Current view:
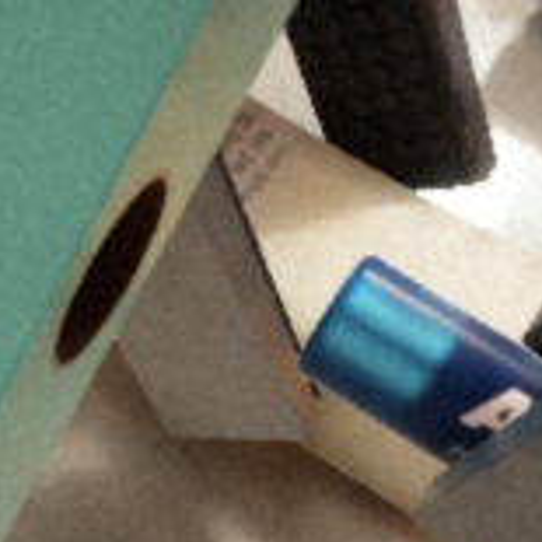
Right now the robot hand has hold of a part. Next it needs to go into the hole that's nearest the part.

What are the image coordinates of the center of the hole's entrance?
[111, 273]
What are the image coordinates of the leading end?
[328, 310]
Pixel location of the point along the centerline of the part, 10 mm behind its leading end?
[439, 379]
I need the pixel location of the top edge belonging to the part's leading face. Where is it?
[366, 250]
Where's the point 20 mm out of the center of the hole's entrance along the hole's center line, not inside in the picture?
[333, 403]
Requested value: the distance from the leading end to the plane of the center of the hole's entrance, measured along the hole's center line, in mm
15.8
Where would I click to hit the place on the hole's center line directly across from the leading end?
[285, 375]
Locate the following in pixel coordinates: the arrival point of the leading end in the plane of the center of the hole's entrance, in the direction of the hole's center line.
[154, 209]
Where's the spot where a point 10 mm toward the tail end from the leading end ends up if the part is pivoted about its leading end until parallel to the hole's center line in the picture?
[441, 375]
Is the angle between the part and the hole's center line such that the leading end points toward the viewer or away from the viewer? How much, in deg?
2.1° toward
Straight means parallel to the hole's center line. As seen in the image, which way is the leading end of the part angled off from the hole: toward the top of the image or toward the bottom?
top
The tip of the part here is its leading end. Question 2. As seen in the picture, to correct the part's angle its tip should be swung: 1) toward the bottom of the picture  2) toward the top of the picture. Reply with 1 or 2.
1
